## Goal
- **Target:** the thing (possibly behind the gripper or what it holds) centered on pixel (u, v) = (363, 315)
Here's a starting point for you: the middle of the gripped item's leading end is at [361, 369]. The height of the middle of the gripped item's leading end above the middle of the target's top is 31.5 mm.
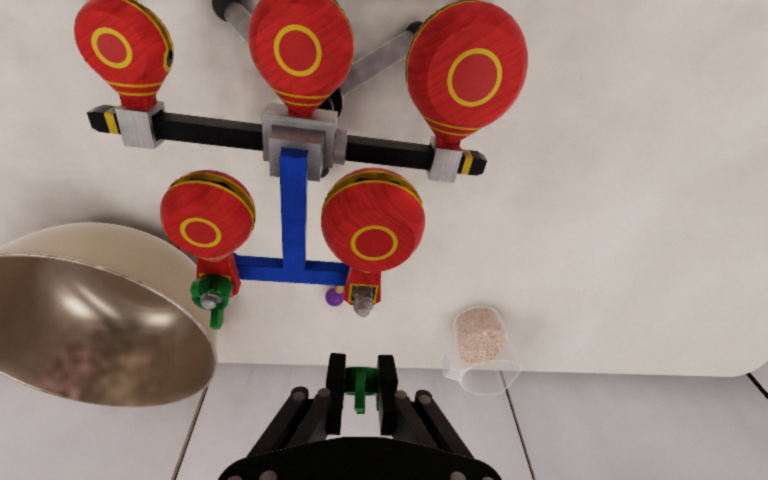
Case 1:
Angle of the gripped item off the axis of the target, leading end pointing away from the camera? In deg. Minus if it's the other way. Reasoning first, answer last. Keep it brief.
Leading end at [361, 369]
10 mm back along its center line: [360, 391]
If it were straight, that would be at [361, 388]
The difference has a component of 4.6 px further from the camera
At about 1.14 px/mm, that's 4.6 / 1.14 = 4.0 mm
Its back end leans asin(4.0 / 10) = 24° that way, so its leading end points nearer to the camera
Answer: -24
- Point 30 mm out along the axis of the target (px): [362, 364]
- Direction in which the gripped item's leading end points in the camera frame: [0.01, -0.89, 0.46]
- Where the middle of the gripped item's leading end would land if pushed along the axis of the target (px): [362, 317]
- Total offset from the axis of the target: 2.0 mm
